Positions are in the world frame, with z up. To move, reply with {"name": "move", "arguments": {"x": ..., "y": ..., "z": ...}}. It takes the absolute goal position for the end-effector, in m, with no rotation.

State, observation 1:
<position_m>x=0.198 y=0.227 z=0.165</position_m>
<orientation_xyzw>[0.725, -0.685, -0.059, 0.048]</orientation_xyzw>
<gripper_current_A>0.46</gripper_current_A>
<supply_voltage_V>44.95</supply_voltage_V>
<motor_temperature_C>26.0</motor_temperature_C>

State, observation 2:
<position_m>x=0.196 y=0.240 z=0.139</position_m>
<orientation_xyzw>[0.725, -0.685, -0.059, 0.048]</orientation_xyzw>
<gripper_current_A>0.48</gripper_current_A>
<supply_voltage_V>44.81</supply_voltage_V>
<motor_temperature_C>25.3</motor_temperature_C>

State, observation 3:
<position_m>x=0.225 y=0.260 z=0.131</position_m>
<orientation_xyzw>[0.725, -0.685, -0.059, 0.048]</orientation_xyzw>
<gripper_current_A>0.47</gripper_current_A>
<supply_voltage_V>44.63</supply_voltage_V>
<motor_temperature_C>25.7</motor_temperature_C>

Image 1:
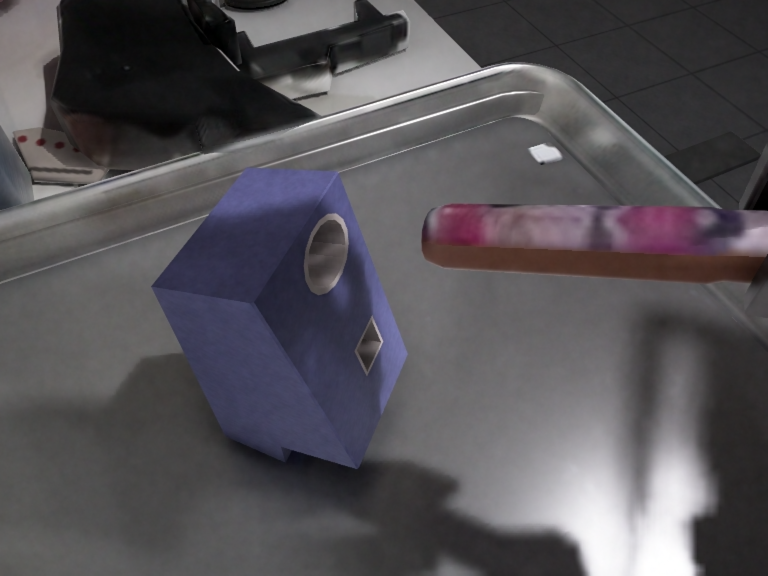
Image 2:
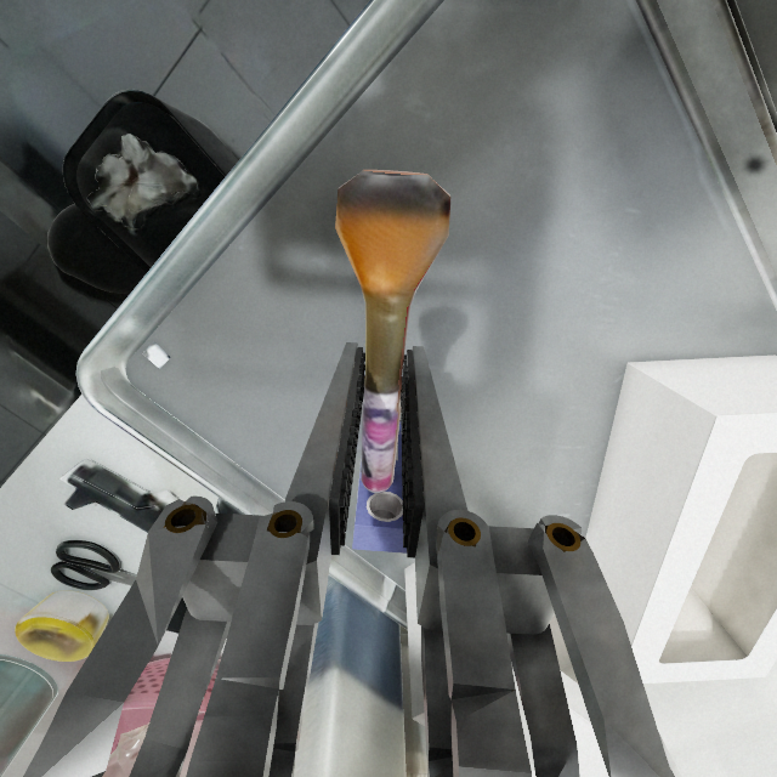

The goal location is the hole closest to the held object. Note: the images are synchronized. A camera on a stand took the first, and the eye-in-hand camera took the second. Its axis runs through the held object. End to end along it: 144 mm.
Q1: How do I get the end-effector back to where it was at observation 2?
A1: {"name": "move", "arguments": {"x": 0.196, "y": 0.240, "z": 0.139}}

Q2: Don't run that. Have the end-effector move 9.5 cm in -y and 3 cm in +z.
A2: {"name": "move", "arguments": {"x": 0.225, "y": 0.165, "z": 0.161}}
